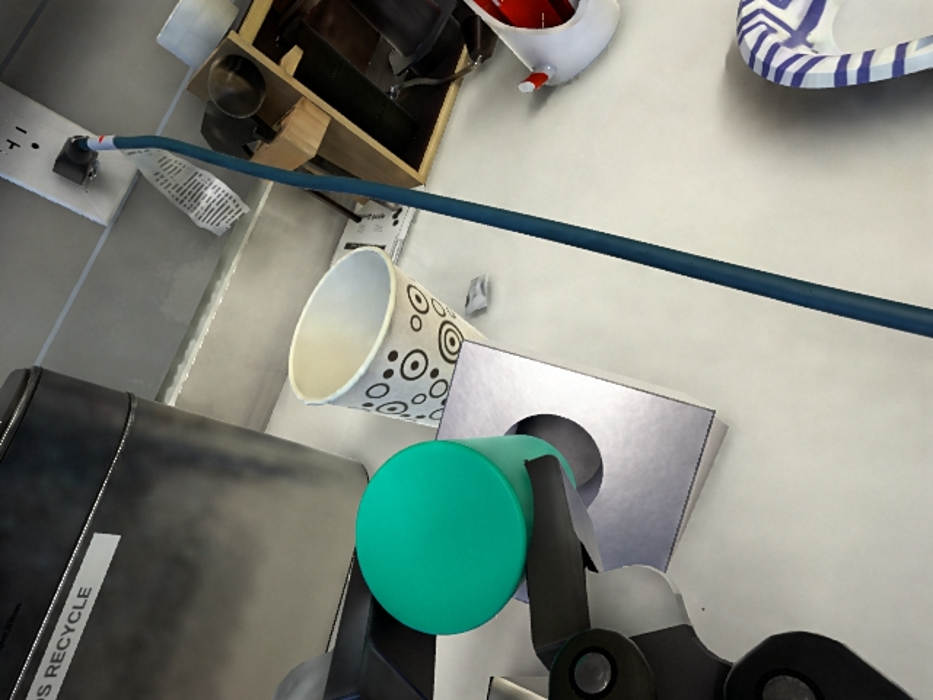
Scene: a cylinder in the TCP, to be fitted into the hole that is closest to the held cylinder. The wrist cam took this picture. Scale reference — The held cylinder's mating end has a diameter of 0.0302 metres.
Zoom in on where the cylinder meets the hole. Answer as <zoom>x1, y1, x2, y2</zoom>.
<zoom>310, 330, 680, 700</zoom>
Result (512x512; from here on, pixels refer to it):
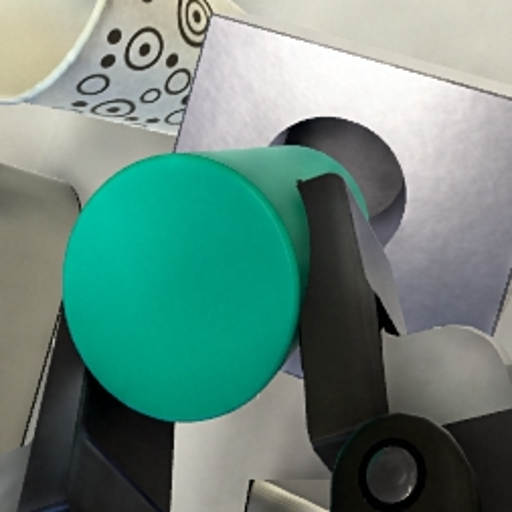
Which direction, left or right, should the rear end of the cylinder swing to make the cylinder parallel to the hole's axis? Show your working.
Leading end at [291, 224]
50 mm back along its center line: [200, 266]
If it were straight, that would be at [232, 326]
The difference has a component of 33.5 px left
At about 7.56 px/mm, that's 33.5 / 7.56 = 4.4 mm
Its rear end leans asin(4.4 / 50) = 5° that way, so its leading end points right
=> right
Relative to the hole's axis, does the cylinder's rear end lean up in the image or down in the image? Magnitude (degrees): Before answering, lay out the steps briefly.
Leading end at [291, 224]
50 mm back along its center line: [200, 266]
If it were straight, that would be at [232, 326]
The difference has a component of 55.3 px up in the image
At about 7.73 px/mm, that's 55.3 / 7.73 = 7.2 mm
Its rear end leans asin(7.2 / 50) = 8° that way, so its leading end points down in the image
=> up, 8 deg
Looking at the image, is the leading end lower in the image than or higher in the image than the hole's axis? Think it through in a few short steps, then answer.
Leading end at [291, 224], hole at [328, 191]
Gap along the axis ≈ 18.9 mm
Pushed straight in, it lands at [305, 201]
Its miss has a component of 11.3 px down in the image
Scale that way ≈ 4.59 px/mm
Offset = 11.3 / 4.59 = 2.5 mm
=> lower
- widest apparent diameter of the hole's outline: 154 px
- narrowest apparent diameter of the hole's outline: 146 px
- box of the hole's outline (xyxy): [254, 116, 406, 266]
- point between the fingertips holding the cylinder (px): [236, 256]
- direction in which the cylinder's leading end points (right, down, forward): [0.33, 0.14, 0.93]
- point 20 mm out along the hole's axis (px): [317, 214]
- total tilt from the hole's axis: 10 deg
